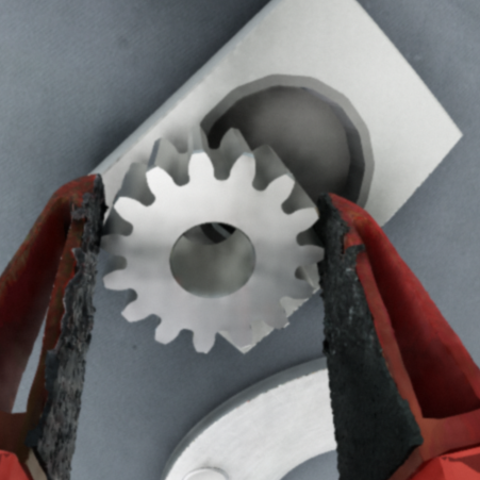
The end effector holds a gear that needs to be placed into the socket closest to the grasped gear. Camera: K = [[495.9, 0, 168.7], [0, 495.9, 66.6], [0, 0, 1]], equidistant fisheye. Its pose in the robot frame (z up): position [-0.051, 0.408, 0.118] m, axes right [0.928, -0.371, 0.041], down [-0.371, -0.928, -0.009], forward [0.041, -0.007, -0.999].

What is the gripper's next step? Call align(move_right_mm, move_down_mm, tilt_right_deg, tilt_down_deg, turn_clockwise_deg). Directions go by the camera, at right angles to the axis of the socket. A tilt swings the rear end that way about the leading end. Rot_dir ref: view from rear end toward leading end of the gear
align(20.3, -7.5, 4, -4, 0)
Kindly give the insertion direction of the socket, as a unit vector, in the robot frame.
[0.00, 0.00, -1.00]
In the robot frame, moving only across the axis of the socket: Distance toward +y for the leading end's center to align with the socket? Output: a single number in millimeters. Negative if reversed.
-1
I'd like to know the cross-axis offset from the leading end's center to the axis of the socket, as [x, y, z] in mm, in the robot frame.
[21.6, -0.5, 0.0]
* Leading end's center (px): x=207, y=214
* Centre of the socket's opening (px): x=284, y=173
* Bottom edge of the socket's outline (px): x=280, y=256
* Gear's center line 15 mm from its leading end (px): x=210, y=239
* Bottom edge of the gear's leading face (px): x=205, y=294
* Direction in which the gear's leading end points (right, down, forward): [0.03, -0.05, 1.00]
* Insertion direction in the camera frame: [-0.04, 0.01, 1.00]
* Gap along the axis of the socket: 8 mm
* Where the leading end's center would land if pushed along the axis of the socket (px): x=203, y=205
